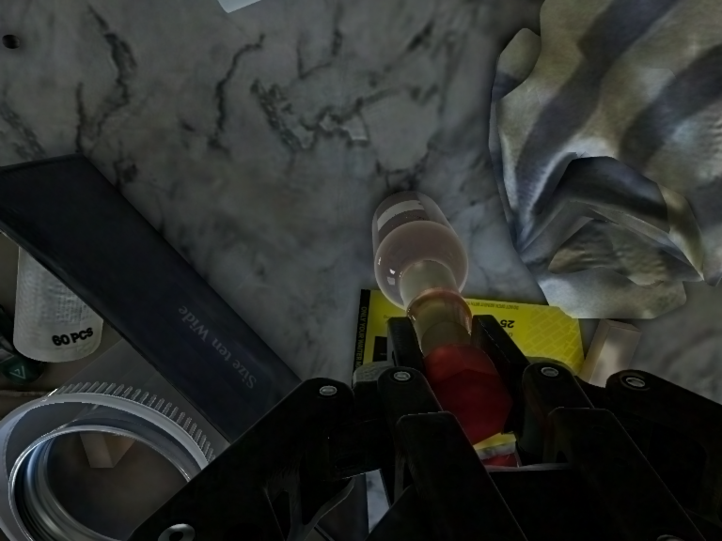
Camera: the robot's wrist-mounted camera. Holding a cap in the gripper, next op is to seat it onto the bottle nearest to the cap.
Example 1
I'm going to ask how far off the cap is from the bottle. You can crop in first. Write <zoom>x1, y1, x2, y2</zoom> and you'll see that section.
<zoom>350, 270, 530, 450</zoom>
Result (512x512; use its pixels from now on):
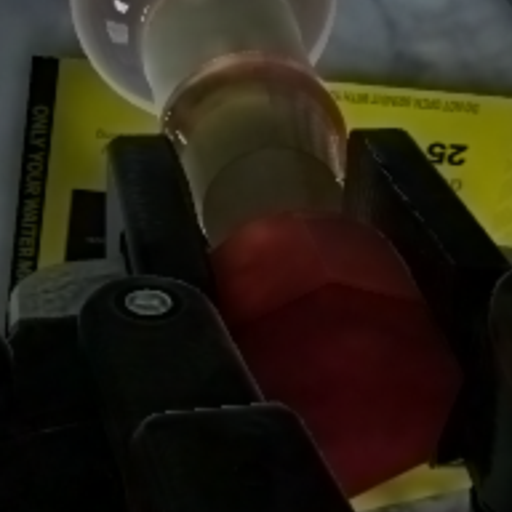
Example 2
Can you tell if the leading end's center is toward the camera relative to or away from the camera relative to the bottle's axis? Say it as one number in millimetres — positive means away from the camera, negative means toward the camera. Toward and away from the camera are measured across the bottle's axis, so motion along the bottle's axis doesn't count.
-7
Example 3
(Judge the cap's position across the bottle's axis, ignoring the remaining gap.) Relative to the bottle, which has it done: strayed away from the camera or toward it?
toward
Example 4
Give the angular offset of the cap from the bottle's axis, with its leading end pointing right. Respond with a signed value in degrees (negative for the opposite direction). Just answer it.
-4
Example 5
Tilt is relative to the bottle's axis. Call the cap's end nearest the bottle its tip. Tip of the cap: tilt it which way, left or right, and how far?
4° to the right
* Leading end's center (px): x=300, y=313
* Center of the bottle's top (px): x=273, y=212
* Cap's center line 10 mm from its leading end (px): x=324, y=367
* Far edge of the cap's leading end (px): x=329, y=406
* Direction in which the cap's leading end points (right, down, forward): [-0.05, -0.32, 0.95]
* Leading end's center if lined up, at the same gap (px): x=323, y=366
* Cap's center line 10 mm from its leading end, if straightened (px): x=317, y=368
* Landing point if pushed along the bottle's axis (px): x=253, y=167
